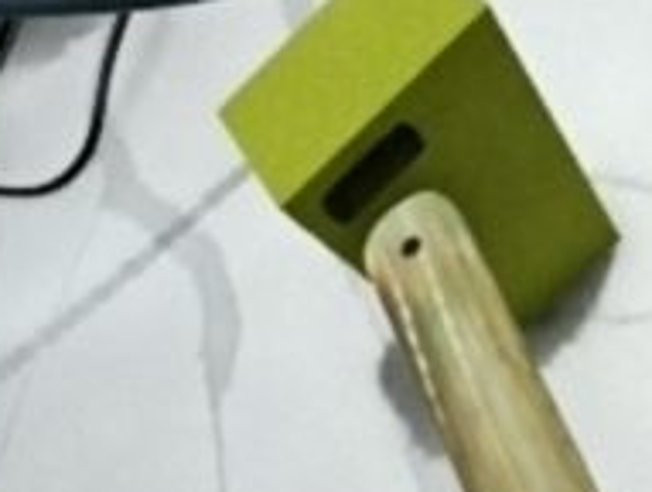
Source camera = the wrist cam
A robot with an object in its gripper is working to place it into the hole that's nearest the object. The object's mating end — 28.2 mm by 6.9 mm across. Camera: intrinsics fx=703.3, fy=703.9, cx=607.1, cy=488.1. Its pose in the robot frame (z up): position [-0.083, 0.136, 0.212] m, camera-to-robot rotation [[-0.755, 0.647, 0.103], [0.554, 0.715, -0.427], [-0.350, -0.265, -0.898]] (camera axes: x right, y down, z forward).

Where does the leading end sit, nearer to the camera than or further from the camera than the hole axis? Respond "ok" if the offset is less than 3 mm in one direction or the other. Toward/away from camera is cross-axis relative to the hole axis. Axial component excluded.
Further
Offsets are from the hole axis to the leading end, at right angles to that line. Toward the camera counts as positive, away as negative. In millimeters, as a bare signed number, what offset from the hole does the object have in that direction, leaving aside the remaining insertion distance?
-5
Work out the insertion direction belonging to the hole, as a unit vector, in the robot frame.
[0.00, -1.00, 0.00]
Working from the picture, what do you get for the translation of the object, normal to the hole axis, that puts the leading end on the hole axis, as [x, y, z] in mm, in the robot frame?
[-1.4, 0.0, 4.4]
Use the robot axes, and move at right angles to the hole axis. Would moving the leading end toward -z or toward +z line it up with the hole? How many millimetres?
4 mm +z
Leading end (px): x=399, y=213
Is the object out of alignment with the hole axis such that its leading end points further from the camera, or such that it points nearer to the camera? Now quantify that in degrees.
3.0 degrees further
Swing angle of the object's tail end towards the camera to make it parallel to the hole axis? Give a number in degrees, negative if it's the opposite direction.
-3.0
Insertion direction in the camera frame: [-0.55, -0.71, 0.43]
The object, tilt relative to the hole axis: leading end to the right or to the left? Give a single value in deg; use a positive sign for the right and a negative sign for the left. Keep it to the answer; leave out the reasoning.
8.3
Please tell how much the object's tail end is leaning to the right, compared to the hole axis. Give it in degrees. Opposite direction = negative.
-8.3
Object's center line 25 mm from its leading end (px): x=427, y=273
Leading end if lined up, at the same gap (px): x=392, y=199
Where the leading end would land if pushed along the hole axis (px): x=379, y=188
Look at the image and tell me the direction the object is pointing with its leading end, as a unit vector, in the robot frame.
[-0.14, -0.99, -0.07]
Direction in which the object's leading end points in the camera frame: [-0.42, -0.78, 0.47]
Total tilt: 8.8 degrees
